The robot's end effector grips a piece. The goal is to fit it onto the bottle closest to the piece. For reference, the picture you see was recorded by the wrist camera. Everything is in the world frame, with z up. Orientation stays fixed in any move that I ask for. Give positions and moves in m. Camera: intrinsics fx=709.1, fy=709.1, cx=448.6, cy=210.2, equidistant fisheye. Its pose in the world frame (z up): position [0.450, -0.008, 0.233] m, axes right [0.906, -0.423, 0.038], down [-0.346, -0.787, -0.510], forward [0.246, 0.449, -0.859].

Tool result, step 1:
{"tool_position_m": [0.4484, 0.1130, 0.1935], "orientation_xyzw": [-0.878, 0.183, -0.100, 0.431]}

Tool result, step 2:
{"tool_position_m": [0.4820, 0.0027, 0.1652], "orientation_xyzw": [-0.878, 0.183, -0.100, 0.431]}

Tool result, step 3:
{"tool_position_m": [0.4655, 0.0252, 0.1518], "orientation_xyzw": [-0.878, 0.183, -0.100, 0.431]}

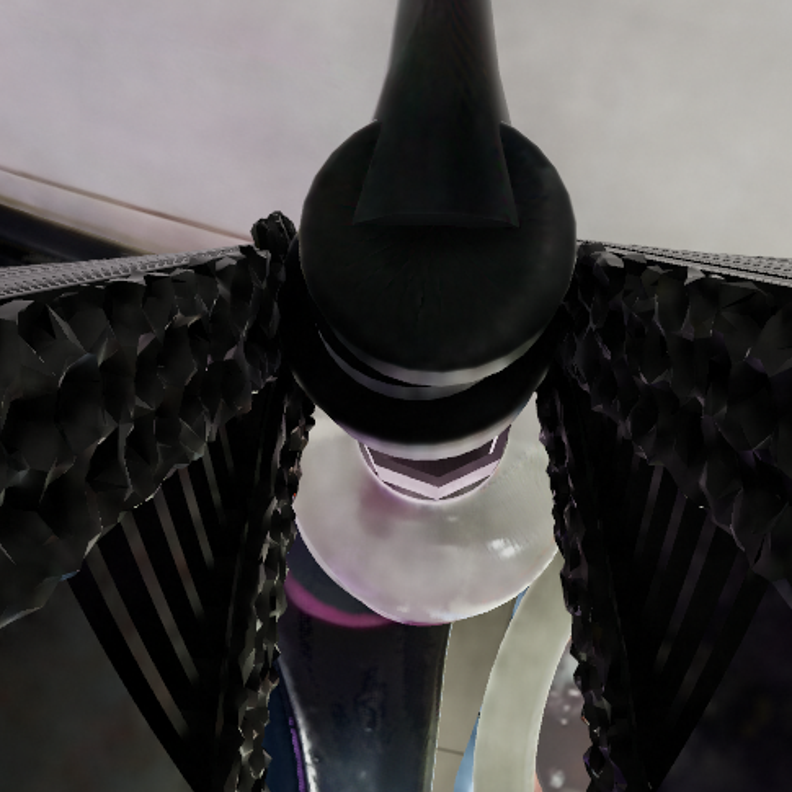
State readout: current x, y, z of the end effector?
[0.4655, 0.0252, 0.1518]

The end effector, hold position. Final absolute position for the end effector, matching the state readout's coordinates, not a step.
[0.4655, 0.0252, 0.1518]

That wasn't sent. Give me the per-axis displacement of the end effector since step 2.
[-0.0165, 0.0225, -0.0134]
